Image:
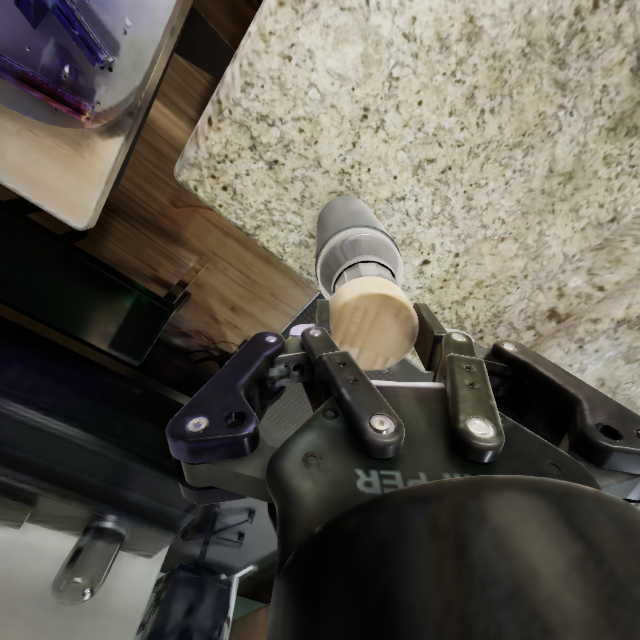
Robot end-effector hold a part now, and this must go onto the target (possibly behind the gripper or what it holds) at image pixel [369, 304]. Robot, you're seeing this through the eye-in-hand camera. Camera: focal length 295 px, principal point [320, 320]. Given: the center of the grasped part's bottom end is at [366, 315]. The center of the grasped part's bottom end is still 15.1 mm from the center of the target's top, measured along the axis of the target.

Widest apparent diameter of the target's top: 67 px
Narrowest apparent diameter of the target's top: 58 px
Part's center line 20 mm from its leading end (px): [371, 331]
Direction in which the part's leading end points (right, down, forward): [0.01, -0.45, 0.89]
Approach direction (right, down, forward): [0.00, -0.51, 0.86]
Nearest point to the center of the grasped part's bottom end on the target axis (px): [372, 316]
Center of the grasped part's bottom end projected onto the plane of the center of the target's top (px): [363, 303]
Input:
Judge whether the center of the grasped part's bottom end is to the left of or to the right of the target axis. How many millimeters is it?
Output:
Left, 3.2 mm
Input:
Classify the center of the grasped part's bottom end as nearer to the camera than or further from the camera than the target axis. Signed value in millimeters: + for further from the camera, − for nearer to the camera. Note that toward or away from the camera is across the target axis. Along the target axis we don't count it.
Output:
-1.8
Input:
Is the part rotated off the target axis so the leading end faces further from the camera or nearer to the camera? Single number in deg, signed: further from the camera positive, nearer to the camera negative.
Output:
+3
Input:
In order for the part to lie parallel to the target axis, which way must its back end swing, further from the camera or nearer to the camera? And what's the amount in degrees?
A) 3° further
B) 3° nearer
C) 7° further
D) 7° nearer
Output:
A
